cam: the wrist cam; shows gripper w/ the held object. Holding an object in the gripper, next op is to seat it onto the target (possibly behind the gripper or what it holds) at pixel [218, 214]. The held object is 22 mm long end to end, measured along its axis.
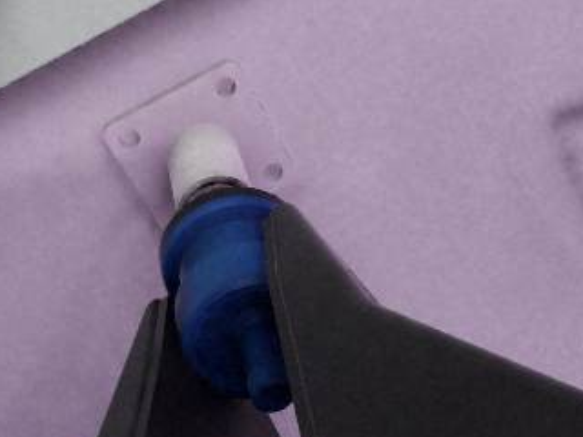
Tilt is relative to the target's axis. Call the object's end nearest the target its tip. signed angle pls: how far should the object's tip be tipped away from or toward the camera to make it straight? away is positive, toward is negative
+5.1°

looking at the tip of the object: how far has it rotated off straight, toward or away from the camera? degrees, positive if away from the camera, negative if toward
-5.1°

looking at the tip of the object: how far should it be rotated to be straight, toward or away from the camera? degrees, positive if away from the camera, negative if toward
+5.1°
